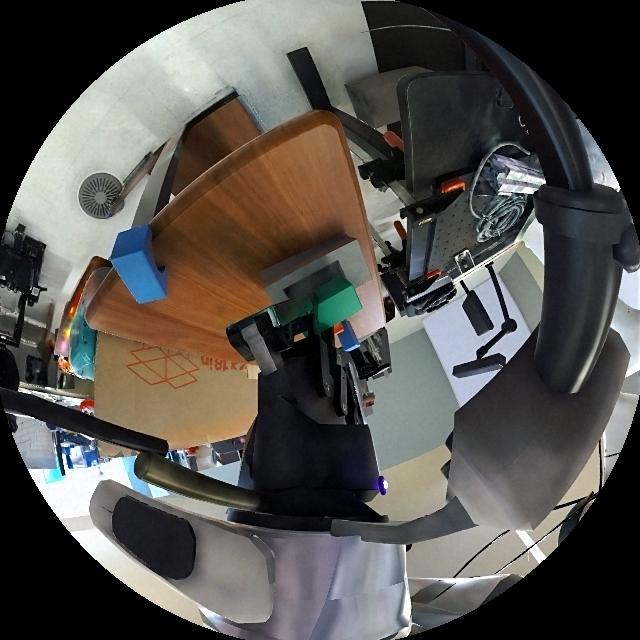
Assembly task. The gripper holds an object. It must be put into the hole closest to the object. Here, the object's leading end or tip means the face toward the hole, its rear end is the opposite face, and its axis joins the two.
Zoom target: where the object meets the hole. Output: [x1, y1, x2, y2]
[260, 230, 390, 360]
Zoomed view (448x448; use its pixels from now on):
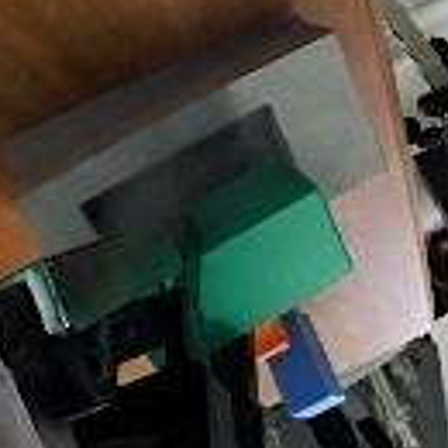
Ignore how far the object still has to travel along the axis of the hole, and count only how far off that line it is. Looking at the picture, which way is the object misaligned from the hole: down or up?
Down
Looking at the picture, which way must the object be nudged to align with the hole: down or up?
Up
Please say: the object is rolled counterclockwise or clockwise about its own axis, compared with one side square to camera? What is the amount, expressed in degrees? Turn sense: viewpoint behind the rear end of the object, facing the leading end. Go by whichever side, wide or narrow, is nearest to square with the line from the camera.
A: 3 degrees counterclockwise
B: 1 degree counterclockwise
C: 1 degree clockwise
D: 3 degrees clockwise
D
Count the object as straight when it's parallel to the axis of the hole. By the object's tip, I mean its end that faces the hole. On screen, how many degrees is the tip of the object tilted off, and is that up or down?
3°, up
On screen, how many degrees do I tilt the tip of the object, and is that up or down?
3°, down
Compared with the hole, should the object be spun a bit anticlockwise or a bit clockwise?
clockwise
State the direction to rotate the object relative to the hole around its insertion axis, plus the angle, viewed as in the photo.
clockwise, 2°
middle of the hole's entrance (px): (195,197)
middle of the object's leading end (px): (210,244)
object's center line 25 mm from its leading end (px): (235,282)
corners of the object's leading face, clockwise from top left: (96,259), (280,152), (317,230), (144,331)
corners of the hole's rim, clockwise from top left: (76,206), (268,102), (308,190), (126,289)
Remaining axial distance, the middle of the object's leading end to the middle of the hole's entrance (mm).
Hard to tell at this size: about 1 to 24 mm. A closer look would help.
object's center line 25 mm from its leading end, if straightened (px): (232,277)
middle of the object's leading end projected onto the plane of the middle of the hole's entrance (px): (208,239)
